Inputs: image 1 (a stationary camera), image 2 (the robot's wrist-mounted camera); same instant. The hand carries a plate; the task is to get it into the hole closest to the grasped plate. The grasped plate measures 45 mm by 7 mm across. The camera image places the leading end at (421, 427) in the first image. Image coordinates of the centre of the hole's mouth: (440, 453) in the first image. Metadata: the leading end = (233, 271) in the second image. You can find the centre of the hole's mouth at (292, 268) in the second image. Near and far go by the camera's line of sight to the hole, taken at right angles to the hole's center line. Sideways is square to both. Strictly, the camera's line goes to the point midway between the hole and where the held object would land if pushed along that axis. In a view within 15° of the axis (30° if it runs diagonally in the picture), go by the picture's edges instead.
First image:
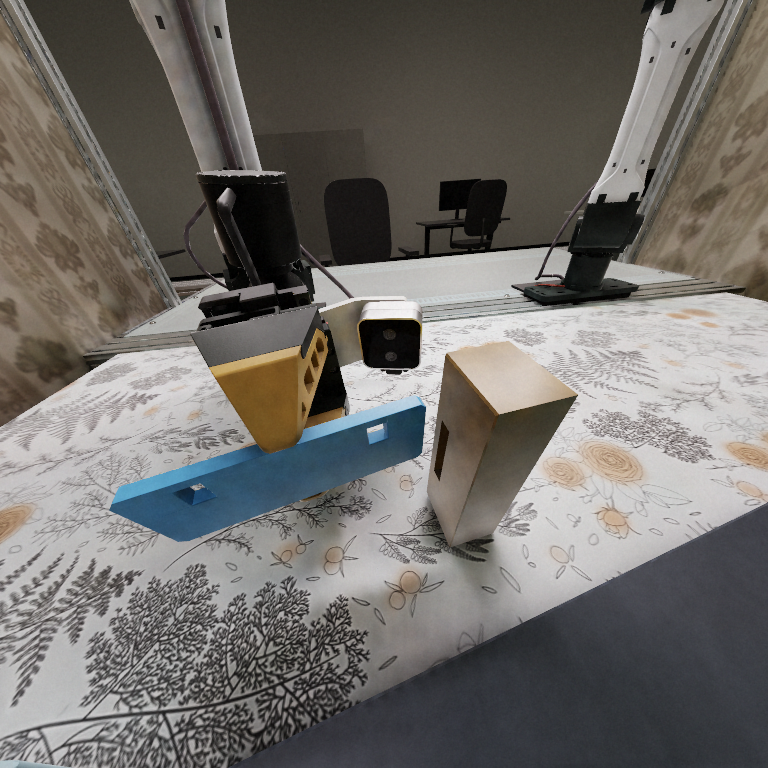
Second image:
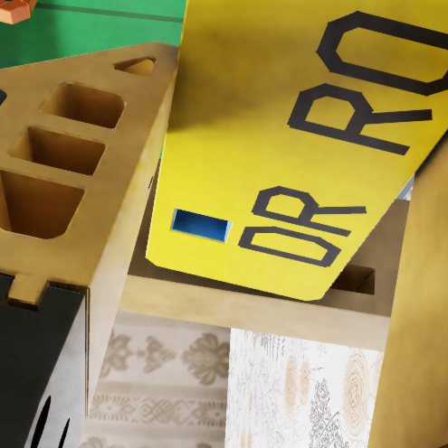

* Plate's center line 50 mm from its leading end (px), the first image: (325, 459)
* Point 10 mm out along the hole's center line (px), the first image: (423, 458)
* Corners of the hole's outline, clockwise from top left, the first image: (441, 419), (449, 432), (439, 482), (433, 470)
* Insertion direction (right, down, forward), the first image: [0.96, -0.20, 0.17]
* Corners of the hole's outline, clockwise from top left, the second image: (210, 241), (375, 268), (374, 295), (206, 268)
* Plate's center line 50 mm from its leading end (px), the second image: (282, 158)
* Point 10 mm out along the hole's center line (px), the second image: (300, 253)
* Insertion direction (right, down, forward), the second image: [-0.10, 0.38, 0.92]
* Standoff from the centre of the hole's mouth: 0.0091 m
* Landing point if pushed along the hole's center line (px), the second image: (229, 284)
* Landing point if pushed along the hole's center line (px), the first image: (437, 423)
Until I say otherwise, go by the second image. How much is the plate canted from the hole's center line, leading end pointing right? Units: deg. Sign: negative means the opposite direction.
-1
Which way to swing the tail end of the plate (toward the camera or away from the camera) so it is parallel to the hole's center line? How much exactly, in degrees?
Toward, 5°
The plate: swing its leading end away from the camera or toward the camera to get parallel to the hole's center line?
Away
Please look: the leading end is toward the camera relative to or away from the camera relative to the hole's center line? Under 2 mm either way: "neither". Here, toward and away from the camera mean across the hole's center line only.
Toward
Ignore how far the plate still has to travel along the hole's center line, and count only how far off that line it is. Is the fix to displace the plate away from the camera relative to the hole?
Yes
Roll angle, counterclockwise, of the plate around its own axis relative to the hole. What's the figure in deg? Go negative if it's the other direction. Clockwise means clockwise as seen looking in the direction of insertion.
-4
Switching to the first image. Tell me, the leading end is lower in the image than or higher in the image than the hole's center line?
Higher
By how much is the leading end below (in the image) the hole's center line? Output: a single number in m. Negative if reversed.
-0.0155
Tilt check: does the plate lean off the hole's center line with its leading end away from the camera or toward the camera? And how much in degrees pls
Away, 1°
